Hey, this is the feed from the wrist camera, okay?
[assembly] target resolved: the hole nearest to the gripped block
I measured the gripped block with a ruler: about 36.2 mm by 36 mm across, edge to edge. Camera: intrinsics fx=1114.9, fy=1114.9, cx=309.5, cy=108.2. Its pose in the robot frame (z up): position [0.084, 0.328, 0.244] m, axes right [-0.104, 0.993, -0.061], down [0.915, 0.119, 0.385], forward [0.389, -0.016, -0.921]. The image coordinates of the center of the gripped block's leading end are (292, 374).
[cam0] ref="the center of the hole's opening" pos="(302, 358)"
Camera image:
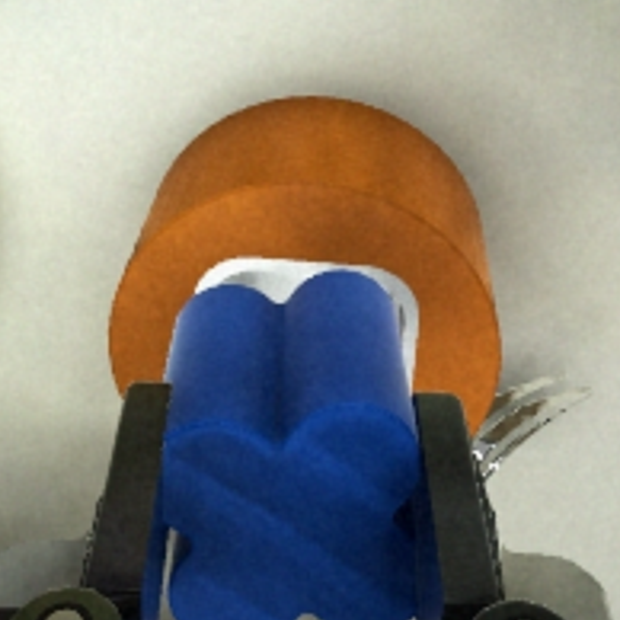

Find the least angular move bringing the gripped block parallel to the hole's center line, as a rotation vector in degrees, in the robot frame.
[3, 6, 0]

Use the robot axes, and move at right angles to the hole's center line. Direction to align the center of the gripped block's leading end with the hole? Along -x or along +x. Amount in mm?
+x, 16.1 mm

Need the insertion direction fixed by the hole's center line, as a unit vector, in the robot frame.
[0.00, 0.00, -1.00]

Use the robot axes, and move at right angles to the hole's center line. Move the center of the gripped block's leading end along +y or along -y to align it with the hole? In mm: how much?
+y, 1.4 mm

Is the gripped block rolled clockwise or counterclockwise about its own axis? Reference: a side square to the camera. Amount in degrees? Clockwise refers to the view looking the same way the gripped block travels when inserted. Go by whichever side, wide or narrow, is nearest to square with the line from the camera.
Counterclockwise, 8.6°

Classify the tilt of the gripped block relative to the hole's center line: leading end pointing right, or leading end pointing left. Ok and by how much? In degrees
Left, 3.5°

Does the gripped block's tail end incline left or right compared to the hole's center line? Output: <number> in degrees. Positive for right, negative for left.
3.5

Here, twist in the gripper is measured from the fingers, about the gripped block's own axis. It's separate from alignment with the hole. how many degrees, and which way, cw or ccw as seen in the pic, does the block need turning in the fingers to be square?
10.6° cw

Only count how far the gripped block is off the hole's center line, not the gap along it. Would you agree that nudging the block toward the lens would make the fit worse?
Yes

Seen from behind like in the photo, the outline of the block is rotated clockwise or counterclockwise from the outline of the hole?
counterclockwise

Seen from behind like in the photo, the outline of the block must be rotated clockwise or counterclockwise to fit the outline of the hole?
clockwise

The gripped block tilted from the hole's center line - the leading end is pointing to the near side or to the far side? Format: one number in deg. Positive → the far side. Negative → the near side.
5.5

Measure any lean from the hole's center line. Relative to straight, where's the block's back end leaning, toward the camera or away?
It's leaning toward the camera.

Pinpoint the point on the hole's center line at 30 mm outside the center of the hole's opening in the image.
(290, 465)

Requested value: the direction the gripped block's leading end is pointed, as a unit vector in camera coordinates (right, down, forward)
[-0.01, -0.30, 0.95]

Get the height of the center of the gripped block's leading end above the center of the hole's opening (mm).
27.3 mm

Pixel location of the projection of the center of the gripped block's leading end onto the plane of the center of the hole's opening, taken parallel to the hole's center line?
(303, 286)
